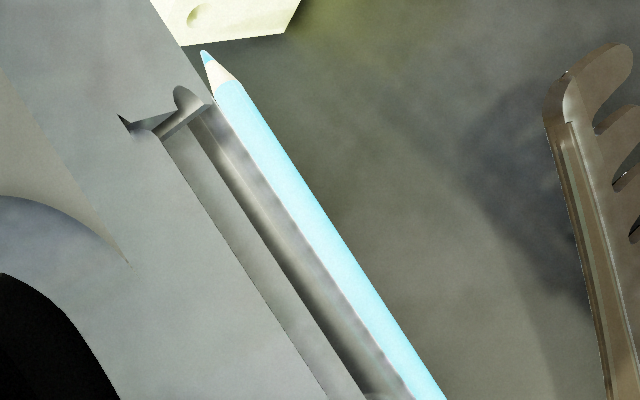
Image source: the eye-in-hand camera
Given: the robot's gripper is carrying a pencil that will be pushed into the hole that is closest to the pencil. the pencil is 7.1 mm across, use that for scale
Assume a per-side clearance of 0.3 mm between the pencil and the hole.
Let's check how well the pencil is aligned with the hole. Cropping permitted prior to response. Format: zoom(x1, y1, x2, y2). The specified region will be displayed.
zoom(90, 0, 290, 200)
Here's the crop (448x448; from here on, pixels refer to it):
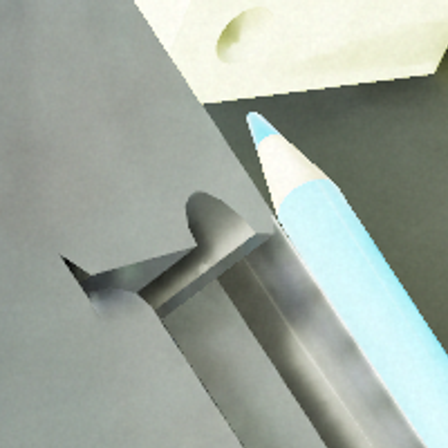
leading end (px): [251, 114]
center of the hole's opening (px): [245, 35]
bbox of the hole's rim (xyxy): [215, 6, 274, 63]
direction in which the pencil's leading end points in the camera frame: [-0.49, -0.74, 0.46]
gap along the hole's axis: 5.9 mm
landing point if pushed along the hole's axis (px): [220, 79]

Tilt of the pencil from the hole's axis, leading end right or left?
right

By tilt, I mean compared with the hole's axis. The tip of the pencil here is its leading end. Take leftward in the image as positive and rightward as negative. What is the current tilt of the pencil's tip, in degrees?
-7.1°

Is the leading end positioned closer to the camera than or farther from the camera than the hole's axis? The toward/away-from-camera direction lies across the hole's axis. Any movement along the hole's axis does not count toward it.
farther

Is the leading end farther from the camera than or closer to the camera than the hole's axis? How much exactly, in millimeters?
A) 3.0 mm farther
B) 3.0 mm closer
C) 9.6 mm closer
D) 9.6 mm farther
A

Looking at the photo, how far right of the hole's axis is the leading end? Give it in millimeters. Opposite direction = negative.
-5.3

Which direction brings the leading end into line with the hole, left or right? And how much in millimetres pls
right, 5.3 mm

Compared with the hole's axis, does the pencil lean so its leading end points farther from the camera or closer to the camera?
farther
